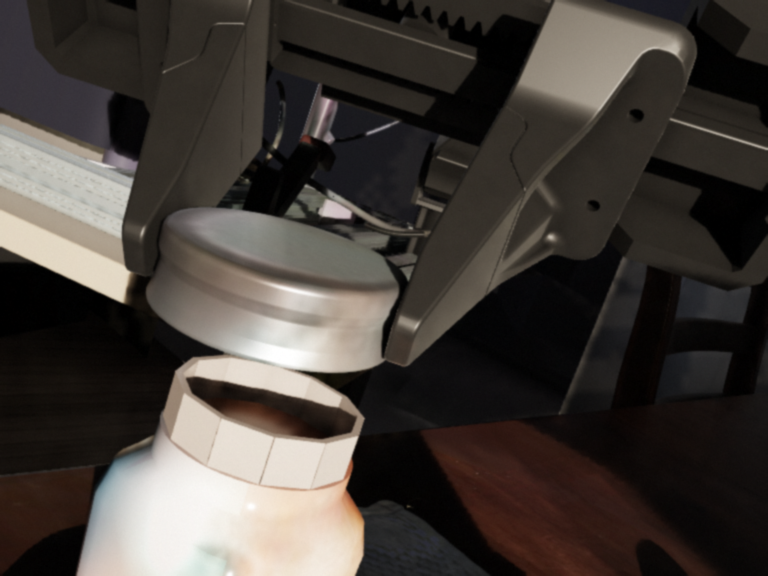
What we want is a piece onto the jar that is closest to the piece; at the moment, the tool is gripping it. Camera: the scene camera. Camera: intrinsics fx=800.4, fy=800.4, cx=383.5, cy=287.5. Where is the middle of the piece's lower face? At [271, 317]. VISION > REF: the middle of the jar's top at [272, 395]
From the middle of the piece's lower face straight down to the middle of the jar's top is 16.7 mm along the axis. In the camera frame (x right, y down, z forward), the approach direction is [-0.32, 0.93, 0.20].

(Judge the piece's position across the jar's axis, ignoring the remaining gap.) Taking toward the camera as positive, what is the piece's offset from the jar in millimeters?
8.7 mm

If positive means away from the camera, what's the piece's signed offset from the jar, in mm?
-8.7 mm

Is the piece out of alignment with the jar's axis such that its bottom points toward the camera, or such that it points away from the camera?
away

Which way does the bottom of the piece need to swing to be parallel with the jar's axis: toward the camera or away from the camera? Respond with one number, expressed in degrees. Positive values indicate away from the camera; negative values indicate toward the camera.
-4
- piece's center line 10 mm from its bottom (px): [286, 262]
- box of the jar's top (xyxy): [176, 354, 363, 442]
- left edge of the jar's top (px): [177, 366]
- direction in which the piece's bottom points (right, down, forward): [-0.28, 0.92, 0.26]
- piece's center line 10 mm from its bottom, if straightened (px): [289, 262]
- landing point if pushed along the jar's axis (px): [244, 405]
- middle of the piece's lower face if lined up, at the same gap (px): [299, 312]
